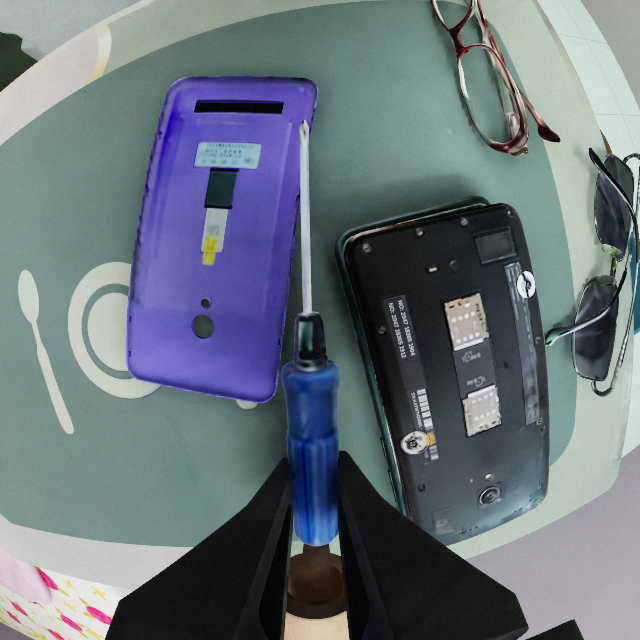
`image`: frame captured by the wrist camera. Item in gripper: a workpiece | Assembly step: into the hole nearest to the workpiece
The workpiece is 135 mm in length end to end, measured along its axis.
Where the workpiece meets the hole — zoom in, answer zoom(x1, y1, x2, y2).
zoom(180, 370, 450, 640)
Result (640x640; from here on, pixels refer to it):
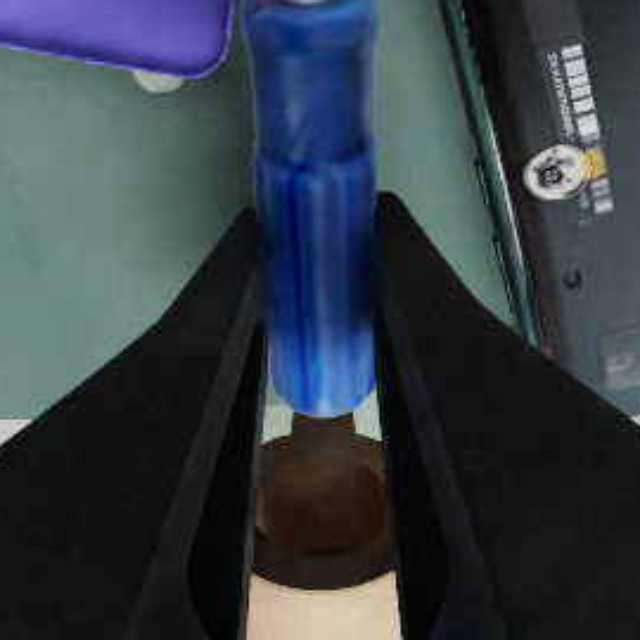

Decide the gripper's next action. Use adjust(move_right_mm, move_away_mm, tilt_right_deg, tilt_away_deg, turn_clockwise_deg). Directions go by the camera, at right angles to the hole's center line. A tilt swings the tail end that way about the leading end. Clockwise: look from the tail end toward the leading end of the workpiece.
adjust(-1.3, -15.6, 0, 5, 0)

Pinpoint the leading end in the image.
(324, 389)

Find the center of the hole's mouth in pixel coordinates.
(321, 504)

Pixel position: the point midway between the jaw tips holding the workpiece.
(319, 231)

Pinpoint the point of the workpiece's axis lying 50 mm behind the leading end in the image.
(312, 130)

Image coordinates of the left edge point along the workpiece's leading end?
(277, 390)

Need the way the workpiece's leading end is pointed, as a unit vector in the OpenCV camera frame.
[0.02, 0.97, 0.23]

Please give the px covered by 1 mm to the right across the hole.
6.7

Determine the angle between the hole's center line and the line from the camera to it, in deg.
36°

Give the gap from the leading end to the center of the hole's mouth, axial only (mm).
11 mm

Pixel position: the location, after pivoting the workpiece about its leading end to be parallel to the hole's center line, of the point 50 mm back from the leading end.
(312, 115)
